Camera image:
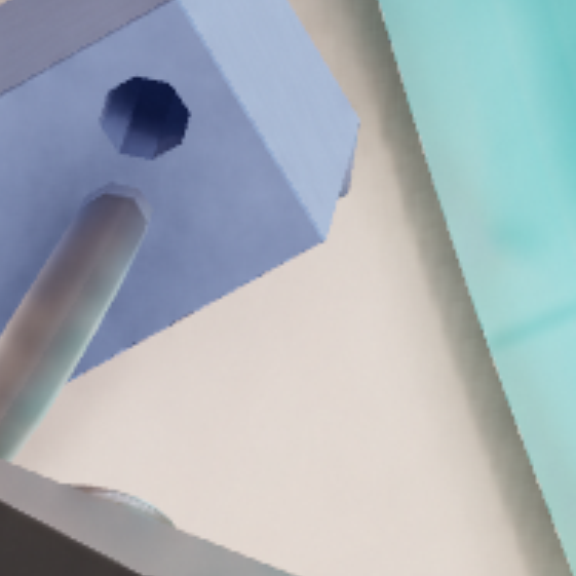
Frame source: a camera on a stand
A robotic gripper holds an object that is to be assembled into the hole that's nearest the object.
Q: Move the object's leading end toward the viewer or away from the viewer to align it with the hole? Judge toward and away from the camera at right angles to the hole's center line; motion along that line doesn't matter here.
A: Toward
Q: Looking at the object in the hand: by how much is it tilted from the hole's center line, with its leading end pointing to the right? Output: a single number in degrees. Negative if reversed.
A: 4
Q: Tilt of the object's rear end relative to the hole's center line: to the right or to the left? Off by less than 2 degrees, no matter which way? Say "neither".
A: Left
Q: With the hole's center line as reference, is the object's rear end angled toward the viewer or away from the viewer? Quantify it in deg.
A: 1 degree toward
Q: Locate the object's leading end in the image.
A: (116, 215)
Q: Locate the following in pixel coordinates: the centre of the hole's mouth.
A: (145, 117)
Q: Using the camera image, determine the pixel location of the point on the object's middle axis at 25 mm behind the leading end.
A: (66, 291)
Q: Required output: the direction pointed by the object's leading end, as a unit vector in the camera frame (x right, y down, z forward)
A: [0.20, -0.26, 0.94]
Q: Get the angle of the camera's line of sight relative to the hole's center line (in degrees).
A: 16
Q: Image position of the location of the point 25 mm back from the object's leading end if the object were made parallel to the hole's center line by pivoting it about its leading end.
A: (85, 305)
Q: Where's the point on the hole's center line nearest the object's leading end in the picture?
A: (140, 132)
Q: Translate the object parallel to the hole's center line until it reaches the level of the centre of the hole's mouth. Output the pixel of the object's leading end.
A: (121, 200)
